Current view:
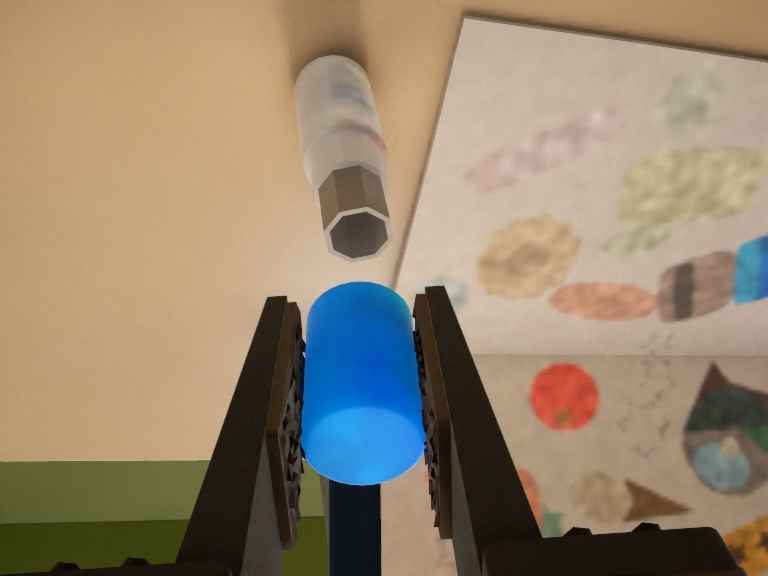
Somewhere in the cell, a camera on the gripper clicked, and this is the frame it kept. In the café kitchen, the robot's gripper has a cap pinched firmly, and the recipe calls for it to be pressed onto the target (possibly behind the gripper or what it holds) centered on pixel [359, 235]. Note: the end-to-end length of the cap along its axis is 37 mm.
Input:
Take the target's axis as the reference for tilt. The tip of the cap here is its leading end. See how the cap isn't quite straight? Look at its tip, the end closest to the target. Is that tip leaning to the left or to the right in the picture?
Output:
Right

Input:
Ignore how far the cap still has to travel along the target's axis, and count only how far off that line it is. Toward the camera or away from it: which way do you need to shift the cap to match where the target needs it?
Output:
Away

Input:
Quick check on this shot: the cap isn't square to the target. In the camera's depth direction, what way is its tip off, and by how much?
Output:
Away from the camera, 6°

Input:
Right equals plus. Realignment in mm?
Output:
3.5 mm
